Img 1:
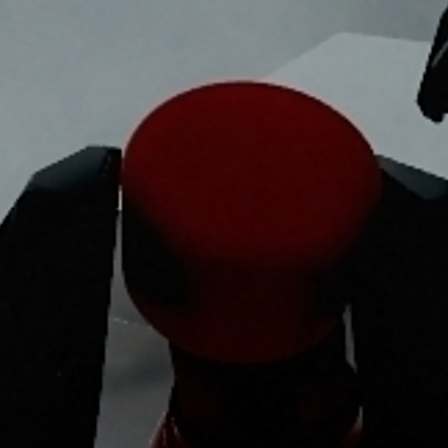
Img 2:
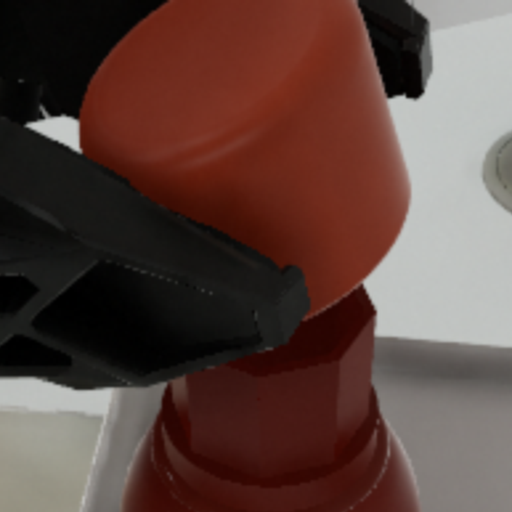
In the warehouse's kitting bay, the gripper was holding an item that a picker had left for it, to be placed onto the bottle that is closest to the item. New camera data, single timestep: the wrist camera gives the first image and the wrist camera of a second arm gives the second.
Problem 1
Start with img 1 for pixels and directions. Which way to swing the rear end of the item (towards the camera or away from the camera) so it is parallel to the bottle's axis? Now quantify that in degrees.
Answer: Away, 18°
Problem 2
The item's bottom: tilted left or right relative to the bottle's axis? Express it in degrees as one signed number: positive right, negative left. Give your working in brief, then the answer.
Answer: Bottom at [236, 264]
20 mm back along its center line: [253, 158]
If it were straight, that would be at [219, 129]
The difference has a component of 30.1 px right
At about 8.57 px/mm, that's 30.1 / 8.57 = 3.5 mm
Its rear end leans asin(3.5 / 20) = 10° that way, so its bottom points left
Answer: -10
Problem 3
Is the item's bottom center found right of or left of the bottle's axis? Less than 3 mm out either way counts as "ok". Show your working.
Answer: Bottom at [236, 264], bottle at [255, 310]
Gap along the axis ≈ 7.7 mm
Pushed straight on, it lands at [242, 310]
Its miss has a component of 12.5 px left
Scale that way ≈ 7.29 px/mm
Offset = 12.5 / 7.29 = 1.7 mm
Answer: ok
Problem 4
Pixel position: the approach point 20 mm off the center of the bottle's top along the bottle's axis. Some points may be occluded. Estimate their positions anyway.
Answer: [240, 184]
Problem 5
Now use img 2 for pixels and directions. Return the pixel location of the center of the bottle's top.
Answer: [270, 304]
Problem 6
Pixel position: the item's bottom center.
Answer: [280, 235]
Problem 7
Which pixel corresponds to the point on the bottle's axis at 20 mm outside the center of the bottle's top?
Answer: [269, 130]
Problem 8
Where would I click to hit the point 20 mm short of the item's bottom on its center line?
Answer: [206, 58]
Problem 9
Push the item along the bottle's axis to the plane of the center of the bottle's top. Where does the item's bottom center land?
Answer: [280, 296]
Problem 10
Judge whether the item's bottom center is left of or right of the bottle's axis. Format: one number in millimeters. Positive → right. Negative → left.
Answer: 1.2
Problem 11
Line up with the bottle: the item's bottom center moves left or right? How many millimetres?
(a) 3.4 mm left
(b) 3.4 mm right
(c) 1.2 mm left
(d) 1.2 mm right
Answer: c
